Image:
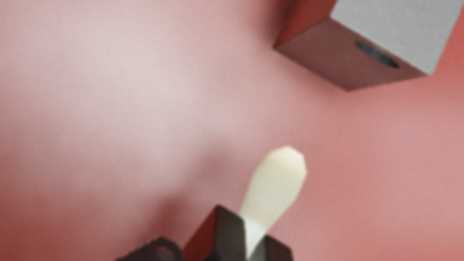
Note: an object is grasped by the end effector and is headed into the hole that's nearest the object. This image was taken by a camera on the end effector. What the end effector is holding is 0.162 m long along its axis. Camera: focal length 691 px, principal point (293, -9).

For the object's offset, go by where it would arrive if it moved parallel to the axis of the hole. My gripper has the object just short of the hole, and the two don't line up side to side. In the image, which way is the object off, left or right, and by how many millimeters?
Left, 6.9 mm
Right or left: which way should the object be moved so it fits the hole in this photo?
right
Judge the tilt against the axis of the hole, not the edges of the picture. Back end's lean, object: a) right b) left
b
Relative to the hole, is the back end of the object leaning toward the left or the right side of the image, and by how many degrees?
Toward the left side, 4.7 degrees
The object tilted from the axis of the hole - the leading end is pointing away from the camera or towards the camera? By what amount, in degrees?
Towards, 6.3 deg
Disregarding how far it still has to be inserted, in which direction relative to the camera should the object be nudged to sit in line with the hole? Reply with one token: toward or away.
toward
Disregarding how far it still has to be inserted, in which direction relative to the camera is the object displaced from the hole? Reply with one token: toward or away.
away
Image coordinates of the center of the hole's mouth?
(376, 55)
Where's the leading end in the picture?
(295, 150)
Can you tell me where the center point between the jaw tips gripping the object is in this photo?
(230, 248)
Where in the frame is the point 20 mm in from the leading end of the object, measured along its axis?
(247, 231)
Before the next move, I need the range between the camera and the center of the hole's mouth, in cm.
15.9 cm
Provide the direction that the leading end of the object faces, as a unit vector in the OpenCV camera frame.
[0.52, -0.83, 0.18]
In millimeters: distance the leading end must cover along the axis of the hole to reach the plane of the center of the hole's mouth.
27.0 mm
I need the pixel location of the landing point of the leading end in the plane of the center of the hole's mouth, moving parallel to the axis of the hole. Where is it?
(347, 46)
